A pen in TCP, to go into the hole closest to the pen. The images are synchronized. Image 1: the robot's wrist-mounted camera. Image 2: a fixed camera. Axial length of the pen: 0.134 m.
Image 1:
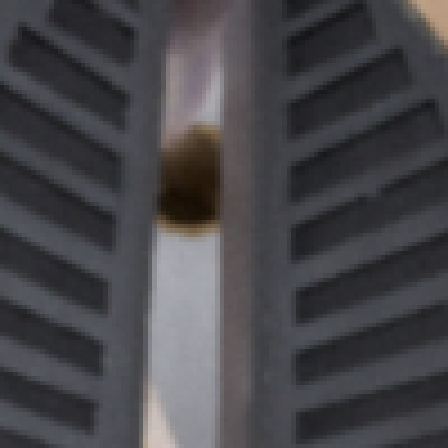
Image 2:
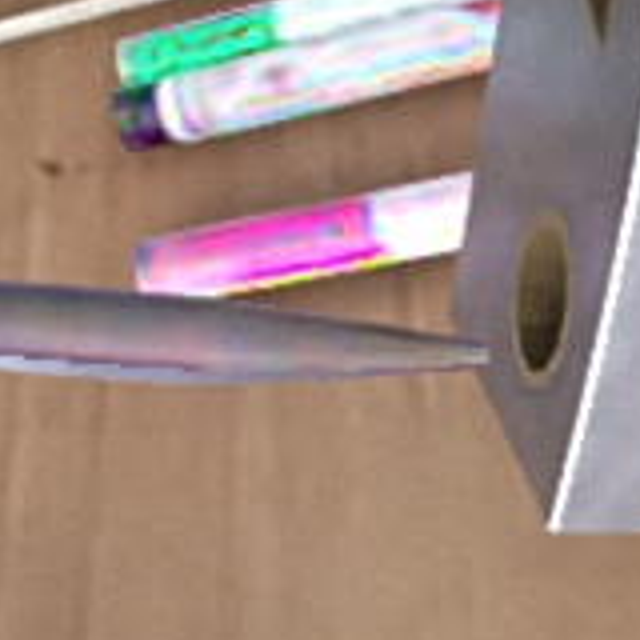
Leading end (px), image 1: (166,140)
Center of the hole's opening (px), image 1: (190,178)
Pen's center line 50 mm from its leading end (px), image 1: (196,4)
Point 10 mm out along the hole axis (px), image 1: (195,159)
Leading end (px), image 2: (484,355)
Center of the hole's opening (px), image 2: (540,296)
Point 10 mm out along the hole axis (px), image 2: (417,290)
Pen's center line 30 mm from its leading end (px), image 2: (96,331)
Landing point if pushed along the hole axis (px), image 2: (534,356)
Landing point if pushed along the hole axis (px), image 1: (164,148)
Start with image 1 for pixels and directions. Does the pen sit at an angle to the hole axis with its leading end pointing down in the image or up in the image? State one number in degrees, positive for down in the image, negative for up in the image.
0
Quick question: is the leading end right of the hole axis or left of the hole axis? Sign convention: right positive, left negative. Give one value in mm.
-3
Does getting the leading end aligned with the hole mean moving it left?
No
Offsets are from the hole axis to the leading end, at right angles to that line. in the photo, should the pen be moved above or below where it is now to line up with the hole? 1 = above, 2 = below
2
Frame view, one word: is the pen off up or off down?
up
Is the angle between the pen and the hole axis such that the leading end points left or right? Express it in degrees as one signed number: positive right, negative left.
0
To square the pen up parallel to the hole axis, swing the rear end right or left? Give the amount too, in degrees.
0°
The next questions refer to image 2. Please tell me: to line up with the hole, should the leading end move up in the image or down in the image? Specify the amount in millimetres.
Up, 5 mm
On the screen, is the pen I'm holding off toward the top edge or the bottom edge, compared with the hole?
bottom
